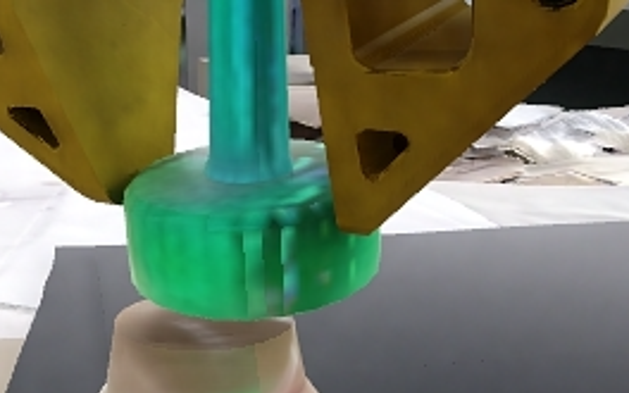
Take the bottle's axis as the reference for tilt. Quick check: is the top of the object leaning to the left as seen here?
Yes.
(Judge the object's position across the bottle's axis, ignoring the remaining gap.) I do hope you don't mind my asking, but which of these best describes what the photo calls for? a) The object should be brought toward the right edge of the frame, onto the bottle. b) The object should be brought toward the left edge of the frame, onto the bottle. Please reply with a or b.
b
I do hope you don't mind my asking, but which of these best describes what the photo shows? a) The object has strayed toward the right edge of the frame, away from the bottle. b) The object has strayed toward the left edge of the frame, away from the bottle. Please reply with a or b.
a
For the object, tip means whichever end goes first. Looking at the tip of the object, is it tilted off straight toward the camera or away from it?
Away
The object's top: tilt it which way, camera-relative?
Away from the camera.
